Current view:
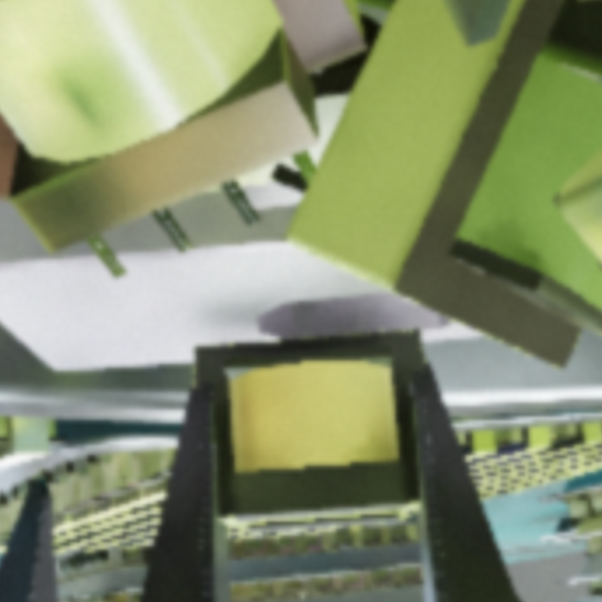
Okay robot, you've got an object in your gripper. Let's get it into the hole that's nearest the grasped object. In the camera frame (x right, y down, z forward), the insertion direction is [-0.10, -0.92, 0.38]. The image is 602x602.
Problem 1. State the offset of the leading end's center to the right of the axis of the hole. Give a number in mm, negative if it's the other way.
-7.0
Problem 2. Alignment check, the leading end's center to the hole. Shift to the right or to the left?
Right
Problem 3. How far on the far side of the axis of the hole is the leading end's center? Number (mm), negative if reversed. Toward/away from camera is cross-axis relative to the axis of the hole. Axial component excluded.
-5.3
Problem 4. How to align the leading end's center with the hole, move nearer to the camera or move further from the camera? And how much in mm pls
5.3 mm further
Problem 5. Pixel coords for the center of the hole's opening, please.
[368, 316]
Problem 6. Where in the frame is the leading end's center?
[308, 345]
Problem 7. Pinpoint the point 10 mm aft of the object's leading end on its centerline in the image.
[315, 435]
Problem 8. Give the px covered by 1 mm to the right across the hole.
8.8
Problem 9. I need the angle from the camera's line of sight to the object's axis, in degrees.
77
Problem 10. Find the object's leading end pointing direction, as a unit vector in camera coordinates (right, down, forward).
[-0.09, -0.91, 0.40]
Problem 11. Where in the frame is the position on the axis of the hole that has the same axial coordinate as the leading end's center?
[372, 350]
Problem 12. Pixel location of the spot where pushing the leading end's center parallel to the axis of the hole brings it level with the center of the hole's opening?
[305, 311]
